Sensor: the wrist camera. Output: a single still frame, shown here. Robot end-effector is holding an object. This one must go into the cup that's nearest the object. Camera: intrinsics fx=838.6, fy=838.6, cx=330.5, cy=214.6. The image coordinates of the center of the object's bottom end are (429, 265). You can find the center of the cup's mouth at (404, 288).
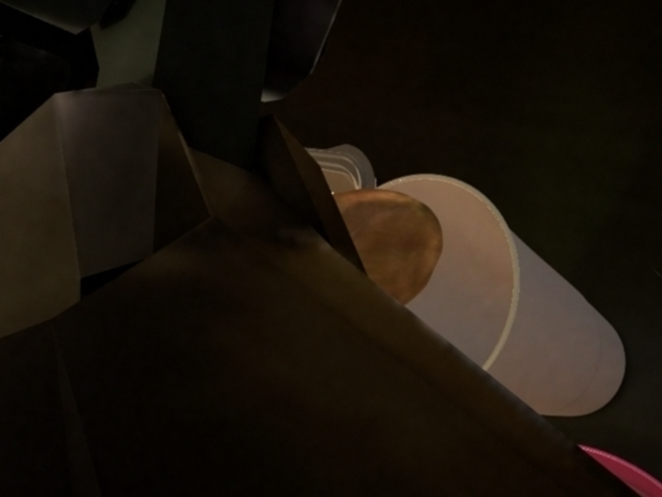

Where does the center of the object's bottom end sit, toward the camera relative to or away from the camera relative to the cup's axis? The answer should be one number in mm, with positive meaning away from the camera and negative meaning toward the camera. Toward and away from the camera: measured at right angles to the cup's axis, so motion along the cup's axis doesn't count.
-12.3
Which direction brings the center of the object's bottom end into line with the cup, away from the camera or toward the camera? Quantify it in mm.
Away, 12.3 mm
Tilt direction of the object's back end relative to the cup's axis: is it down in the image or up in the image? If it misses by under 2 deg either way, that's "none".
Down
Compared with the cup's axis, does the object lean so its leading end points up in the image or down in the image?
Up
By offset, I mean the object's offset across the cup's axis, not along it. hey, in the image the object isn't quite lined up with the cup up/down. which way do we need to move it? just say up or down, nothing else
down
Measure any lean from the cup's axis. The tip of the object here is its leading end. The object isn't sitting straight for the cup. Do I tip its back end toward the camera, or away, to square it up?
Away
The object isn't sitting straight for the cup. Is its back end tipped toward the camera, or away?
Toward
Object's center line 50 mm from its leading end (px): (362, 256)
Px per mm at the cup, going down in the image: 2.5
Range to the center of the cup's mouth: 33.8 cm
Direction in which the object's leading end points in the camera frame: [0.55, 0.11, 0.83]
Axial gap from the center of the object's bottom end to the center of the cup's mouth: 8.0 mm
